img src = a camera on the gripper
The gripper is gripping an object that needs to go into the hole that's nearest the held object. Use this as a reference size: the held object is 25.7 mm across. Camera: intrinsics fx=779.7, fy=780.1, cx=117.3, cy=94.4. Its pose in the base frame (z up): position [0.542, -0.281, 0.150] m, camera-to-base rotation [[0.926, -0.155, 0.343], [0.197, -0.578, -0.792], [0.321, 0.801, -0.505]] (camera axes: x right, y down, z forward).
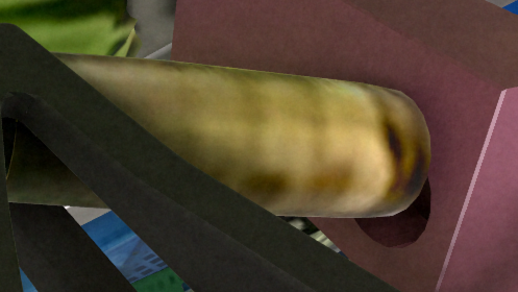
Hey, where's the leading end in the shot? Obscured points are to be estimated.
(390, 152)
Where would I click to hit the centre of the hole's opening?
(381, 183)
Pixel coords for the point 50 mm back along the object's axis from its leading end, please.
(162, 135)
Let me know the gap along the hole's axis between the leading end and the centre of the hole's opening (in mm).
4.8 mm
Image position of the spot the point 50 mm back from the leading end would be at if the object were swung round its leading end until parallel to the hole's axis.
(162, 197)
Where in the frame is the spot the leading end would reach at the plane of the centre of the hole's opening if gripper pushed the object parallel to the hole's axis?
(408, 148)
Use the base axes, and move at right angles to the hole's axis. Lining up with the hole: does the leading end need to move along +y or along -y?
-y
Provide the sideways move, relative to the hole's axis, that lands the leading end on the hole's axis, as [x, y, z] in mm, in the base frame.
[-0.6, -11.8, 1.2]
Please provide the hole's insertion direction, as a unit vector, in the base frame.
[1.00, -0.05, 0.00]
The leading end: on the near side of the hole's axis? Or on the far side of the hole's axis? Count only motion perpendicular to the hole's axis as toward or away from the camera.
near side
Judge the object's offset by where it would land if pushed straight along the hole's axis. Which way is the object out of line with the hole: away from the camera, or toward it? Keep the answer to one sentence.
It is out of line toward the camera.
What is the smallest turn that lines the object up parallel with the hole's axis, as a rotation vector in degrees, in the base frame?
[0, 9, 8]
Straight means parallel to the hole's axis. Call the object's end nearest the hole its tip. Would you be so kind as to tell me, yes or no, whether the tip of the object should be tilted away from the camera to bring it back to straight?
No
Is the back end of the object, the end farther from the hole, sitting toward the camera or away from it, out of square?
Toward the camera
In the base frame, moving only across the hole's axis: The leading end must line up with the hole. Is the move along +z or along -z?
+z
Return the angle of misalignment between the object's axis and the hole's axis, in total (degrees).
12°
